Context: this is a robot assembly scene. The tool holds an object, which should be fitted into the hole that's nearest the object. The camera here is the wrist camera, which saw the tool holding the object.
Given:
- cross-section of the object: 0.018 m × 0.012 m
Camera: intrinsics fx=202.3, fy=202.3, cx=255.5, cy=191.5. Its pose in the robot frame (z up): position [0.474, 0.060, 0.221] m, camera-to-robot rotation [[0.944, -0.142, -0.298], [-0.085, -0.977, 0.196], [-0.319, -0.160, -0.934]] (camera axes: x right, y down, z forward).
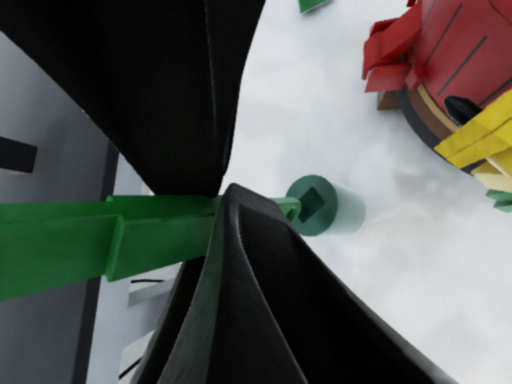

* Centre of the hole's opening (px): (307, 204)
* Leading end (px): (294, 212)
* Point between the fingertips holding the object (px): (236, 222)
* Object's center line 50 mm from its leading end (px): (236, 220)
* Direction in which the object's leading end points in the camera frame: [0.63, 0.01, 0.78]
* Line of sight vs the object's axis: 28°
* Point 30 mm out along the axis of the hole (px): (278, 198)
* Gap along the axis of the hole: 14.7 mm
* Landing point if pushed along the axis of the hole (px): (307, 214)
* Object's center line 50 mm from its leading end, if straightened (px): (226, 202)

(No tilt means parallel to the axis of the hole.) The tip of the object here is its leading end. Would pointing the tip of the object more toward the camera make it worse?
No

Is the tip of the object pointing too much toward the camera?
No

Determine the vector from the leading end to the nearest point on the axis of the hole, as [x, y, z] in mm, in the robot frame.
[0.6, 6.1, -0.2]

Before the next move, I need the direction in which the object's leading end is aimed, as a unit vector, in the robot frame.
[0.36, 0.09, -0.93]

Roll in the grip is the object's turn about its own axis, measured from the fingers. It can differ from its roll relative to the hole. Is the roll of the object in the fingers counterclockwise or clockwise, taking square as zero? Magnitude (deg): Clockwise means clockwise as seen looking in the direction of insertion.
Counterclockwise, 15°

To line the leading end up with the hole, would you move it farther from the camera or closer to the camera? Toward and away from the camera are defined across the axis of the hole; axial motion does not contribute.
Farther

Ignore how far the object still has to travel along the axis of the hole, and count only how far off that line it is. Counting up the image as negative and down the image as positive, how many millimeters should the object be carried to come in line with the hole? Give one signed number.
-5.9 mm

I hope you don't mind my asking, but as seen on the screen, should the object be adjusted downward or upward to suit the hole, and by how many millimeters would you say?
Upward, 5.9 mm

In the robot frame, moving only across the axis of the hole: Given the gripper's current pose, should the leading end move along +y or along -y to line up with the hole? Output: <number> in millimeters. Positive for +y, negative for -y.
+6.1

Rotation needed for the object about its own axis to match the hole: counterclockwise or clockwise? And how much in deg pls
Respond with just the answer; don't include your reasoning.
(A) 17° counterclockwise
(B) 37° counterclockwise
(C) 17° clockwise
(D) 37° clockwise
C

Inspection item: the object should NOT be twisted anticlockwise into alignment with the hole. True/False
True

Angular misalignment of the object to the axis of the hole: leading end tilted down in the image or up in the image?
Up

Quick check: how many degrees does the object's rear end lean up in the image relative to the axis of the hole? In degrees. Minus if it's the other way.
-8
